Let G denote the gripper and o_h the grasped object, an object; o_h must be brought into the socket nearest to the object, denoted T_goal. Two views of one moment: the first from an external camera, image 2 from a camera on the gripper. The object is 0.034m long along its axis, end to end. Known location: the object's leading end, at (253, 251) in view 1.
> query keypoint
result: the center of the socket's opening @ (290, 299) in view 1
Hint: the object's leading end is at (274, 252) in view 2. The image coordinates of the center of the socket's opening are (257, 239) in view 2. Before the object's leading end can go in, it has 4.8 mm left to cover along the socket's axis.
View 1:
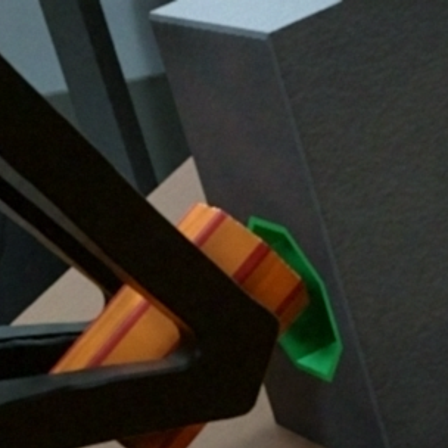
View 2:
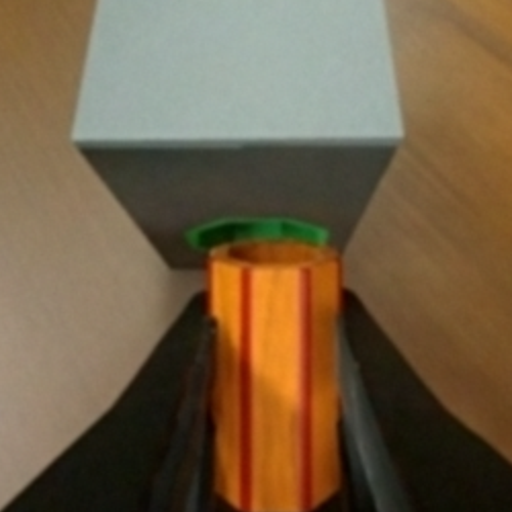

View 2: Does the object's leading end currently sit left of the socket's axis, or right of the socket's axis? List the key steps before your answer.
Leading end at (274, 252), socket at (257, 239)
Gap along the axis ≈ 4.8 mm
Pushed straight in, it lands at (274, 223)
Its miss has a component of 17.2 px right
Scale that way ≈ 5.6 px/mm
Offset = 17.2 / 5.6 = 3.1 mm
So: Right
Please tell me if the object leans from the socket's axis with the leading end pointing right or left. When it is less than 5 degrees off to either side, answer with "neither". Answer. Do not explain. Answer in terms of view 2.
neither
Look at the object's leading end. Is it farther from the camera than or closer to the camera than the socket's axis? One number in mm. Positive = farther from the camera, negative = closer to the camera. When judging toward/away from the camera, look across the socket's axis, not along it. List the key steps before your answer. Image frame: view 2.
View 2: leading end at (274, 252), socket at (257, 239)
View 1: leading end at (253, 251), socket at (290, 299)
Let g be the gap along the axis, d the offset away from view 2's camera, and s the offset to the right in view 2
s ≈ 3.1 mm
In view 2 it looks 2.1 mm out along the axis: 0.97 g + 0.24 d = 2.1
In view 1 it looks -8.7 mm across the axis (down is positive): 0.93 d + 0.38 s = -8.7
Solving: g = 4.8 mm, d = -10.6 mm
So: -10.6
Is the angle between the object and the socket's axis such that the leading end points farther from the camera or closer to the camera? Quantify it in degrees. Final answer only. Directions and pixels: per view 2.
Closer, 26 degrees
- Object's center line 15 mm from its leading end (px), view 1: (188, 327)
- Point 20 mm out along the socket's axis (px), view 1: (178, 353)
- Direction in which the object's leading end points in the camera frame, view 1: [0.65, -0.76, 0.08]
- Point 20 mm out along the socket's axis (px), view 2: (257, 359)
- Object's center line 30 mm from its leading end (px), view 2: (274, 442)
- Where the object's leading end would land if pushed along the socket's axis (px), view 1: (281, 238)
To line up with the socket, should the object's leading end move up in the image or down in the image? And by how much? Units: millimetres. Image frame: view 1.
Down, 8.8 mm
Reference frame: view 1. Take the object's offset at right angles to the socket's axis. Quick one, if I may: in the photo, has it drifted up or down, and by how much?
Up, 8.8 mm
